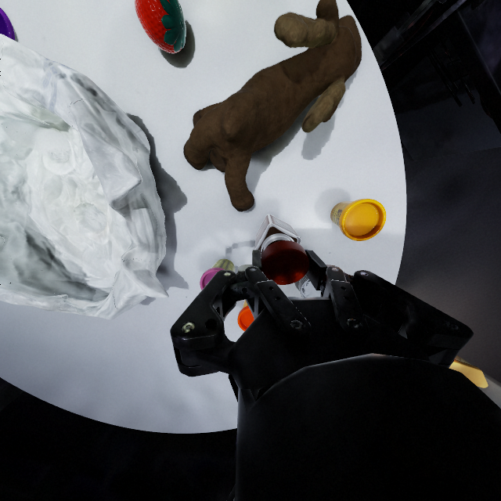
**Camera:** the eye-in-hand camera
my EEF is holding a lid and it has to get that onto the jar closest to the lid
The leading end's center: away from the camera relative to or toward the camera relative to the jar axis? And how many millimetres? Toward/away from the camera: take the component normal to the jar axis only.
away, 1 mm

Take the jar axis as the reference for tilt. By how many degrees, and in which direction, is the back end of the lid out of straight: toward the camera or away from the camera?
16°, away from the camera
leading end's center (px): (282, 259)
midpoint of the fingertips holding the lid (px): (281, 257)
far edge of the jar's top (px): (284, 271)
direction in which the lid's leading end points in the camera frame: [-0.02, -0.59, 0.81]

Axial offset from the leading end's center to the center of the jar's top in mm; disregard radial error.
Unclear from this far: roughly 4 to 23 mm. A closer look would help.
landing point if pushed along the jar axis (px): (281, 256)
